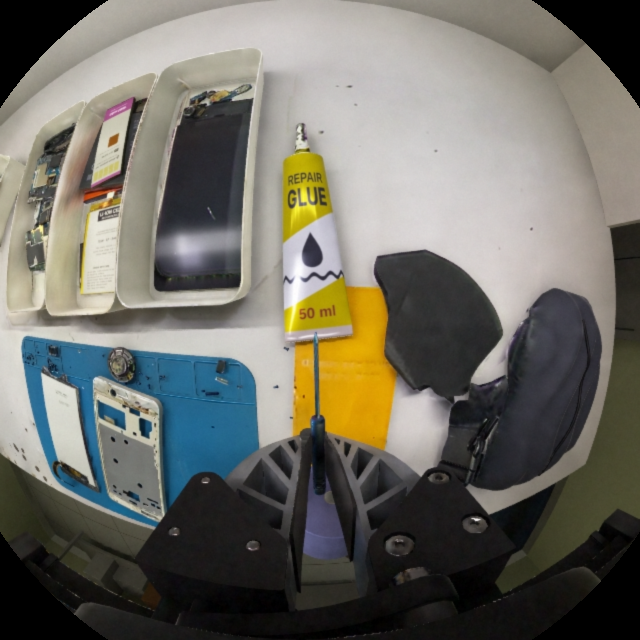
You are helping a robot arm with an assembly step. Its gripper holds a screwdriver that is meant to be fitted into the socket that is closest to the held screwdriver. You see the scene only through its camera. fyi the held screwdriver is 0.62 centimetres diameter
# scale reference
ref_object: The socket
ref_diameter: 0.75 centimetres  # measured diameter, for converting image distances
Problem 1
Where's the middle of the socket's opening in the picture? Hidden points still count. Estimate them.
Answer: (332, 497)

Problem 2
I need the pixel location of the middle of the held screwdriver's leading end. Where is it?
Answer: (319, 491)

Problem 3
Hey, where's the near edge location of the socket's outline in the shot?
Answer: (331, 503)

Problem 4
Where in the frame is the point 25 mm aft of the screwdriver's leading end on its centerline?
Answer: (318, 454)

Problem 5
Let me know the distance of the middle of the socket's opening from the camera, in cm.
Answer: 14.8 cm

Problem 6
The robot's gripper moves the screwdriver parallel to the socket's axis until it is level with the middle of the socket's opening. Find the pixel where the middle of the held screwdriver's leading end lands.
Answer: (318, 499)

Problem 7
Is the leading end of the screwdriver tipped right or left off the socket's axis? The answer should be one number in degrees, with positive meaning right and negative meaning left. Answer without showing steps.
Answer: +5

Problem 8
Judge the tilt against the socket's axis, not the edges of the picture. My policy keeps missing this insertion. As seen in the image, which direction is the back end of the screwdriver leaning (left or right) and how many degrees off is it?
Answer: Left, 5 degrees

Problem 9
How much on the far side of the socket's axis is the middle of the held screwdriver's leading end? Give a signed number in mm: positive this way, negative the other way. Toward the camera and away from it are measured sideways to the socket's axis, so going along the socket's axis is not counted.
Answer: -3

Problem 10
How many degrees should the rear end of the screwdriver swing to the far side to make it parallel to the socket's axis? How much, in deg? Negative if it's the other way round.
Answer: -10

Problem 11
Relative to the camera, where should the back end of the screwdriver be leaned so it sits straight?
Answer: Toward the camera
